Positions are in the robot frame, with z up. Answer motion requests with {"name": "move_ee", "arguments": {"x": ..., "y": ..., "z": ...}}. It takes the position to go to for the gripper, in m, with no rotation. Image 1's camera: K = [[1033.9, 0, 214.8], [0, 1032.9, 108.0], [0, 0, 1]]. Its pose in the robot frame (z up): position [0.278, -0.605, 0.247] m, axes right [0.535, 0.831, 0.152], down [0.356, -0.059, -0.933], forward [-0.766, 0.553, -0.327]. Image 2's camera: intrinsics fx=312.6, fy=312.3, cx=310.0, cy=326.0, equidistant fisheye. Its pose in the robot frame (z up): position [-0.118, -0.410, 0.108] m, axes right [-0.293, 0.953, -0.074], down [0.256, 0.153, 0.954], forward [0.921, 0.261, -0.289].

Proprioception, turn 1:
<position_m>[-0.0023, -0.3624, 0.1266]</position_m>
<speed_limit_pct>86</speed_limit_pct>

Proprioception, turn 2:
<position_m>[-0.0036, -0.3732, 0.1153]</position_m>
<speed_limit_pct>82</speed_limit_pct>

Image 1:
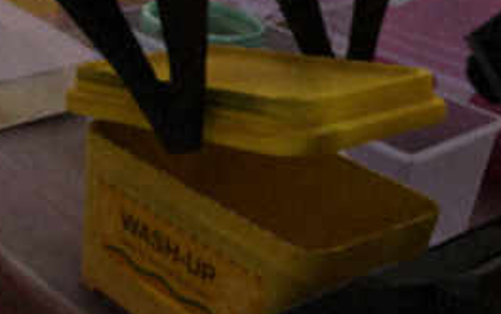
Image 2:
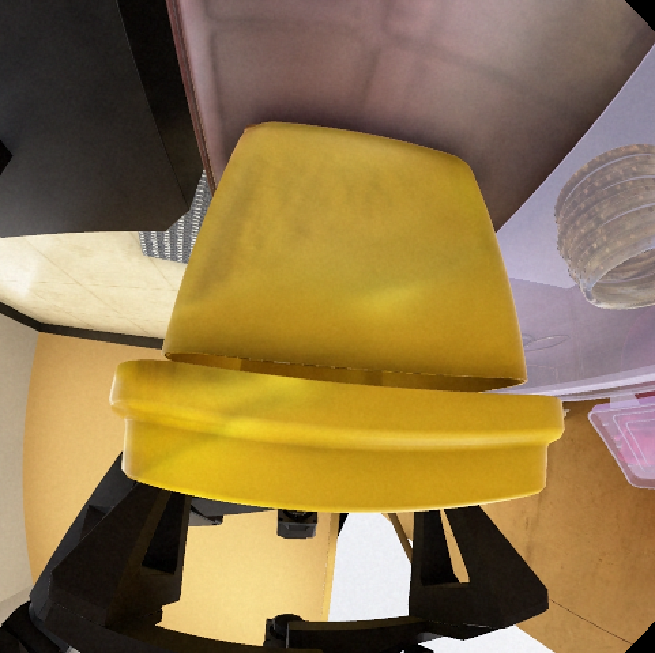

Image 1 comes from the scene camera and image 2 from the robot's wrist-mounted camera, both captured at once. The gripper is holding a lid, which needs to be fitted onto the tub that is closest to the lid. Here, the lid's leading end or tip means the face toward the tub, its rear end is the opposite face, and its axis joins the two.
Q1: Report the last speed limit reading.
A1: 82%
